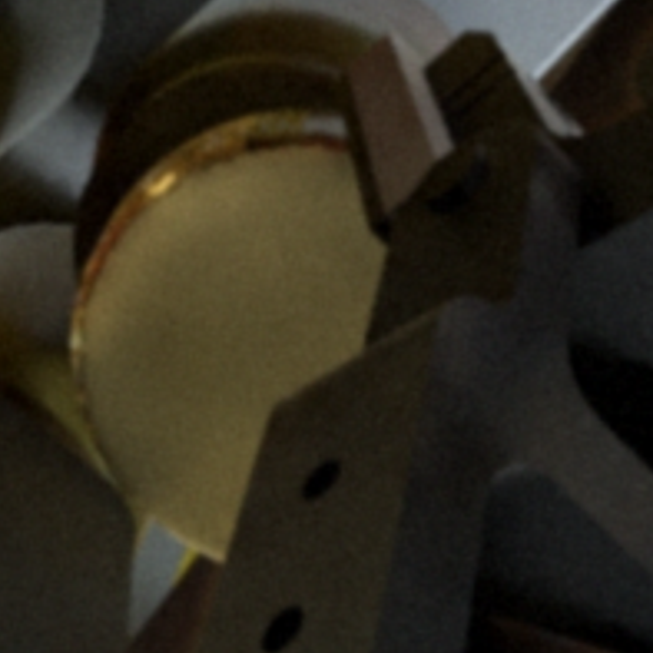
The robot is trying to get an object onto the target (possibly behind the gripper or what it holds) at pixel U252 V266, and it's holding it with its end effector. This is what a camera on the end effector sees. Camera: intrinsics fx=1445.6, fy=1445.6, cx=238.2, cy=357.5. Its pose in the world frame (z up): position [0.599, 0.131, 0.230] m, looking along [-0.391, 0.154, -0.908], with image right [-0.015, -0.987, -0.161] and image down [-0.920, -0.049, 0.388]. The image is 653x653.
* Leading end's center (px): (310, 339)
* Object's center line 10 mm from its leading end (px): (301, 371)
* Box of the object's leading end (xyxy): [84, 108, 545, 546]
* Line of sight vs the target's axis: 21°
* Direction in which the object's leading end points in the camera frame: [0.15, -0.34, 0.93]
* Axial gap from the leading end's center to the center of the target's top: 9.7 mm
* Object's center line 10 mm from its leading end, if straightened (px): (299, 375)
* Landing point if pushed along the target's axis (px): (320, 308)
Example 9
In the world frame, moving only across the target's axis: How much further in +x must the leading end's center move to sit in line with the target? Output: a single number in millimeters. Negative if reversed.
4.8
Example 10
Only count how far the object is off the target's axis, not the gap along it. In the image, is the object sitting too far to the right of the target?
Yes
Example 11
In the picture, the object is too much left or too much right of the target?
Too much right
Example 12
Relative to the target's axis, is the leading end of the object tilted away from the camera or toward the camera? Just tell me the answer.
Away
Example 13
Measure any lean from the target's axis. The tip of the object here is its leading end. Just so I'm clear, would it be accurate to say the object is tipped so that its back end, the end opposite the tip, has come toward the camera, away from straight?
Yes
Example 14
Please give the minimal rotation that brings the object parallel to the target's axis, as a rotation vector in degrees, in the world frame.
[-1, -3, 0]
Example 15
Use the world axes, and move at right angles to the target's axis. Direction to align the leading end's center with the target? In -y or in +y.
+y
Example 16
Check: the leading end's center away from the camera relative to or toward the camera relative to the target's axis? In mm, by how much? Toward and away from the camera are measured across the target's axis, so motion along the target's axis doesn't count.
Away, 1.8 mm
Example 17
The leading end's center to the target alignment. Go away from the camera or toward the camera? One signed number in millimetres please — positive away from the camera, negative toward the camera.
-1.8
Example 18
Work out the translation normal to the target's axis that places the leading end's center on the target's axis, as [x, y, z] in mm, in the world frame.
[4.8, 8.0, 0.0]
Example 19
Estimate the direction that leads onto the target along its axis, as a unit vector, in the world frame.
[0.00, 0.00, -1.00]
